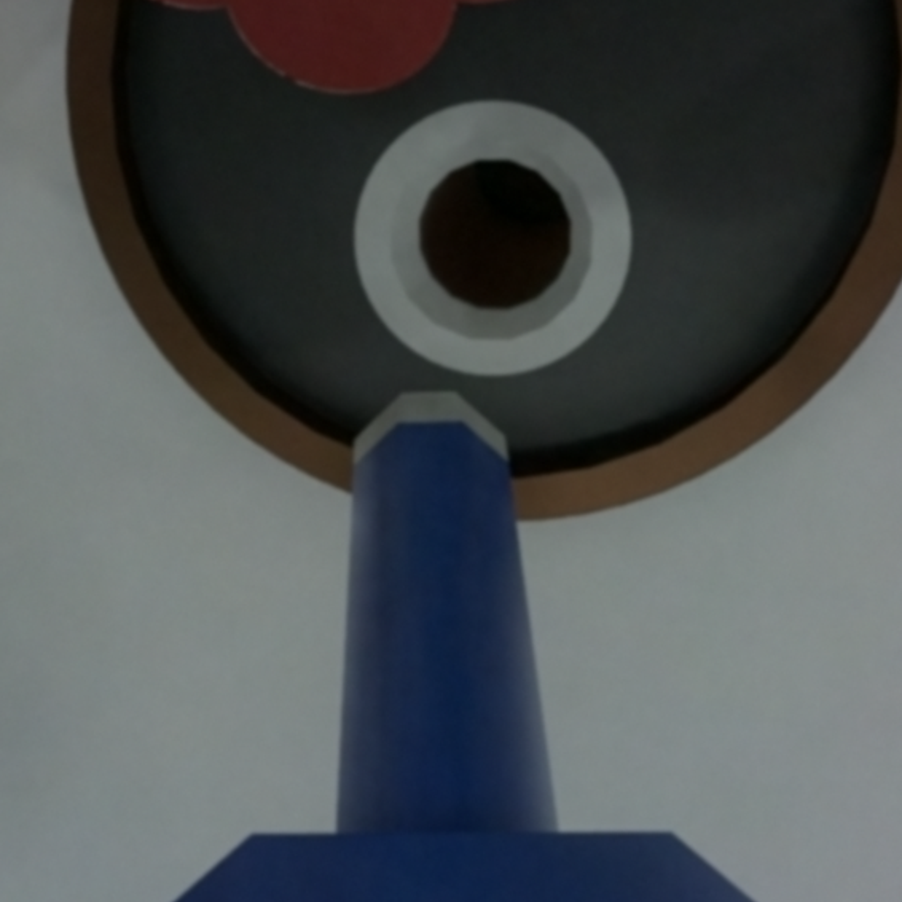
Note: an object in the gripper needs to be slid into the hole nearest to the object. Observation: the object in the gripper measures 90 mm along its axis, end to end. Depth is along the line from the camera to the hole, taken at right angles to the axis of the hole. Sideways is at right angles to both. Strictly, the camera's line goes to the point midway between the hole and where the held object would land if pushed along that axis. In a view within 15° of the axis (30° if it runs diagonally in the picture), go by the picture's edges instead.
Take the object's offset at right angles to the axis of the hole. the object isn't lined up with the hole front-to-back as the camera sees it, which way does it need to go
forward, toward the camera
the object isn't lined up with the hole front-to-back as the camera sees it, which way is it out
back, away from the camera
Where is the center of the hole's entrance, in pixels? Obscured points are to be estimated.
[490, 242]
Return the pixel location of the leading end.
[429, 448]
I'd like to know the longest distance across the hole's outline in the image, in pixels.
189 px
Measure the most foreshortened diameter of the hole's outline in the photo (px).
186 px
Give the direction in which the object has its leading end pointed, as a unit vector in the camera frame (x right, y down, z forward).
[0.07, -0.47, 0.88]
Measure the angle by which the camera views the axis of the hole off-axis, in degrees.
14.4°
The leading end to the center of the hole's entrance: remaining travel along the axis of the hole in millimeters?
Hard to tell when looking along the axis: roughly 13 to 28 mm. A look from the side would settle it.
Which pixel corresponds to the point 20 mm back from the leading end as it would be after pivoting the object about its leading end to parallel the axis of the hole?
[374, 558]
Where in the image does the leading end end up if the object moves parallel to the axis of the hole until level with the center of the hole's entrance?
[478, 348]
